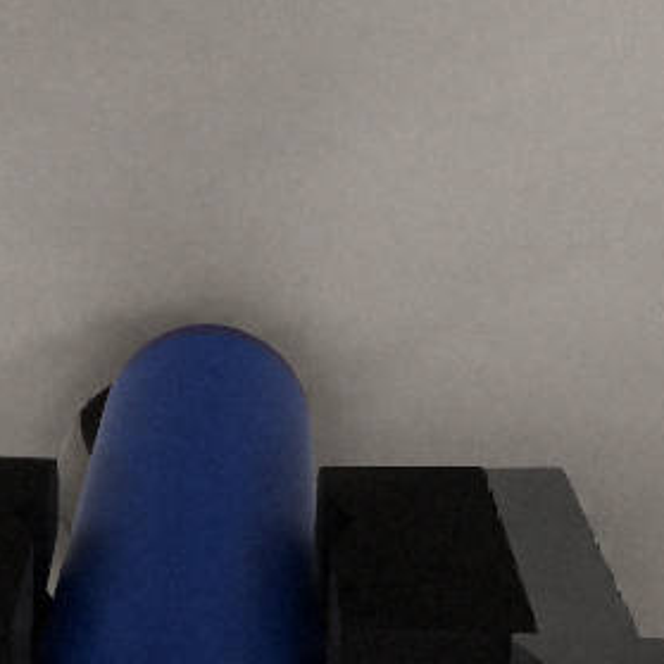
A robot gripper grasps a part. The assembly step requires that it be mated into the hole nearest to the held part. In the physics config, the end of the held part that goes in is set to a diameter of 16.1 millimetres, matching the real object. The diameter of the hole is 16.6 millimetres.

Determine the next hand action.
Swing the part's rear end 4 degrees toward the viewer, pivoting on its leading end. Move the part 3 mm to the left and 8 mm away from the viewer. Then push it straight in.
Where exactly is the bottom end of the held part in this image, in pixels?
(207, 427)
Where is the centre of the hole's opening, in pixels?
(157, 480)
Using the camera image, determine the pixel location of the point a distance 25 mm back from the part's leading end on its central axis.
(187, 631)
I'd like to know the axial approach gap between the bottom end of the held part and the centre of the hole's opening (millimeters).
8 mm
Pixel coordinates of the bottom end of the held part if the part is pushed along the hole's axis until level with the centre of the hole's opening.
(212, 387)
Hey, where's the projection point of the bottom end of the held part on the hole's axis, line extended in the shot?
(148, 526)
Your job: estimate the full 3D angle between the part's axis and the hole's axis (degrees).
4 degrees
